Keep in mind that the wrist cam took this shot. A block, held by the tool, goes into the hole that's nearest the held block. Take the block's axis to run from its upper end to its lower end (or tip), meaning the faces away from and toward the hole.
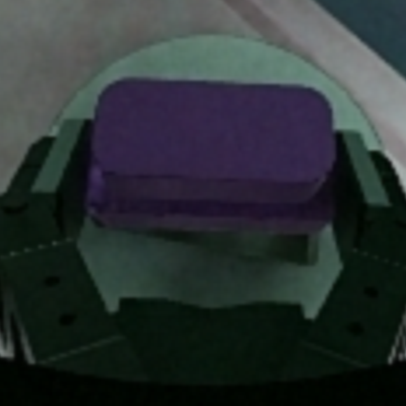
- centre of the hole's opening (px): [215, 192]
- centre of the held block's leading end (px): [211, 175]
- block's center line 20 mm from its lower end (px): [213, 153]
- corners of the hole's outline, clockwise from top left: [122, 122], [328, 159], [317, 267], [94, 226]
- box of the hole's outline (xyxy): [94, 122, 328, 267]
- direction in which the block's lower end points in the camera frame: [-0.07, 0.43, 0.90]
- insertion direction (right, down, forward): [-0.07, 0.46, 0.89]
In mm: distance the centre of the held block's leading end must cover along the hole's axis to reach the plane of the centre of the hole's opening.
Hard to tell at this size: about 7 to 28 mm. A closer look would help.
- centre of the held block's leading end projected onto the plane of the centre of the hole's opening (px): [209, 185]
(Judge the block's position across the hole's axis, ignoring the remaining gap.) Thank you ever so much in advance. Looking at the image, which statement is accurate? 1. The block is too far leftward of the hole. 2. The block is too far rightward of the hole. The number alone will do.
1
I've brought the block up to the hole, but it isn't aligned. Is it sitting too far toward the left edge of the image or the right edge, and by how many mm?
The left edge, 2.0 mm
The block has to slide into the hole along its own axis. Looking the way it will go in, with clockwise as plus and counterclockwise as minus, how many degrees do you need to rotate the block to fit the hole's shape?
+8°
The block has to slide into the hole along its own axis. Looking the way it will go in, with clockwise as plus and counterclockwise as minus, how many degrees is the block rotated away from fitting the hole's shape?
-8°
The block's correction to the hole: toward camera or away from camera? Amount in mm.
Toward camera, 1.7 mm.
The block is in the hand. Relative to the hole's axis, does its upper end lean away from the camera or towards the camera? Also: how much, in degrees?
2° towards
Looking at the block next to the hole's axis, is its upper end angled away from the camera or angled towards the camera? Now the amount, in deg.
2° towards
